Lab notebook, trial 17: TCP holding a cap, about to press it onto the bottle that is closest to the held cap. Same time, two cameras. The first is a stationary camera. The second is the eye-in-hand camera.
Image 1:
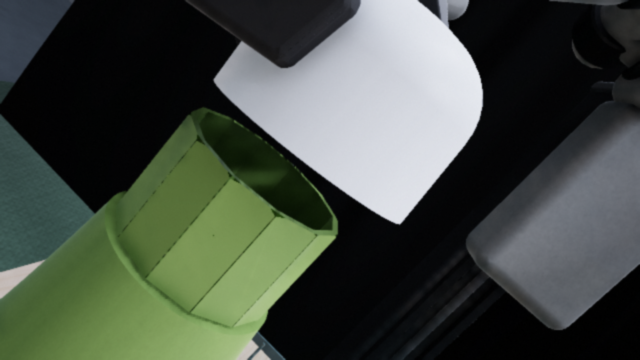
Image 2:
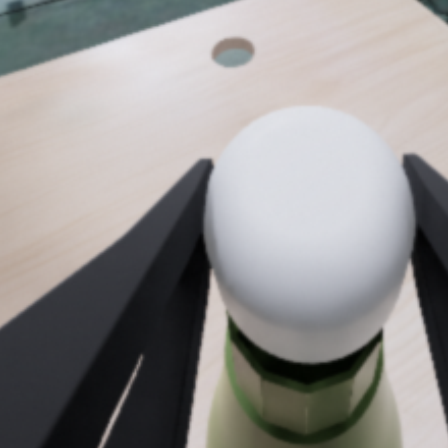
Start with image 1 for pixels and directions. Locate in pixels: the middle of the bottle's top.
(269, 170)
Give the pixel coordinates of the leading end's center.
(309, 151)
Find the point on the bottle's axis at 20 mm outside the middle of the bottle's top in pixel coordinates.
(335, 93)
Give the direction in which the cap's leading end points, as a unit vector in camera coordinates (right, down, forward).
[-0.60, 0.79, 0.13]
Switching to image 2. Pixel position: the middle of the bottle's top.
(304, 289)
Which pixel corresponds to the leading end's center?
(308, 244)
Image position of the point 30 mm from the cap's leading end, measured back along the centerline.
(309, 178)
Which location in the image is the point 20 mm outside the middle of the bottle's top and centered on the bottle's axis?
(306, 242)
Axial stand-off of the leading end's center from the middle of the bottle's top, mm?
8.9 mm
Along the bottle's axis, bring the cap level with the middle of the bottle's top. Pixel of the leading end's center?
(308, 264)
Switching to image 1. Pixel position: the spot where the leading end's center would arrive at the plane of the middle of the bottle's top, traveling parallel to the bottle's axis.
(279, 185)
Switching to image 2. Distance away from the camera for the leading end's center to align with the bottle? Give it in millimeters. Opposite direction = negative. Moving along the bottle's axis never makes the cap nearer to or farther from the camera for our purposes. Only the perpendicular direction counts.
-5.4
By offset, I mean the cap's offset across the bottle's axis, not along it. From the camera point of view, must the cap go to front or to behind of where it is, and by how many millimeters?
To front, 5.4 mm
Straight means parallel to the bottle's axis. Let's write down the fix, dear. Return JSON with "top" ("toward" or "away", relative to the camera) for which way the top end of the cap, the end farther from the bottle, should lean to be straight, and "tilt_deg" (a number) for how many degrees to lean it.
{"top": "away", "tilt_deg": 6}
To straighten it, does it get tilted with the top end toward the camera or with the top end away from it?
Top away
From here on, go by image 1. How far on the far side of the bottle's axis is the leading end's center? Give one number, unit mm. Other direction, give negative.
-4.2
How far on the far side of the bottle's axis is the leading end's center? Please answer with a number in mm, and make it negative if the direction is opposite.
-4.2
